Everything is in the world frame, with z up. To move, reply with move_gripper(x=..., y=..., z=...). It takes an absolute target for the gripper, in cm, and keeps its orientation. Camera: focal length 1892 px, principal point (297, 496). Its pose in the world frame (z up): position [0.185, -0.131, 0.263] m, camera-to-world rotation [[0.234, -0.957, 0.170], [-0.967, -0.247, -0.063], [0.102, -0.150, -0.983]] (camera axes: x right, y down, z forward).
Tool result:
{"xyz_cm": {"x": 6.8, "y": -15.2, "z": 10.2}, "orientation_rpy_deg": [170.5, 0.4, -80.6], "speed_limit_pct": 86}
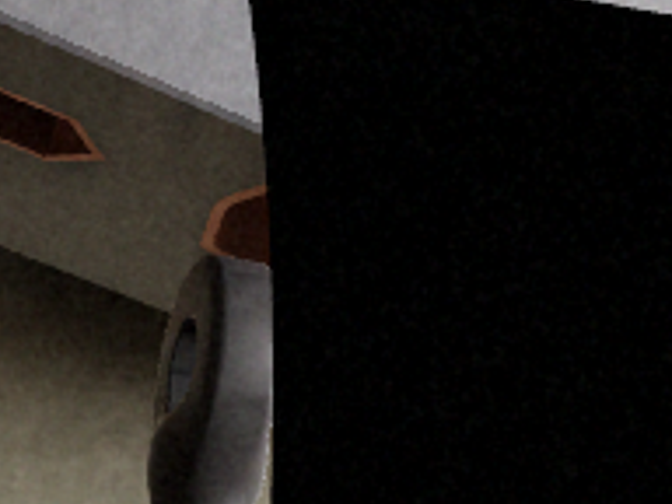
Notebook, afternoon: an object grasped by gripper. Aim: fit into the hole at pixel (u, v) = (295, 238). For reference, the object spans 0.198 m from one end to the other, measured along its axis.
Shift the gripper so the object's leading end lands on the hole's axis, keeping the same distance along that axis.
move_gripper(x=6.8, y=-15.6, z=9.2)
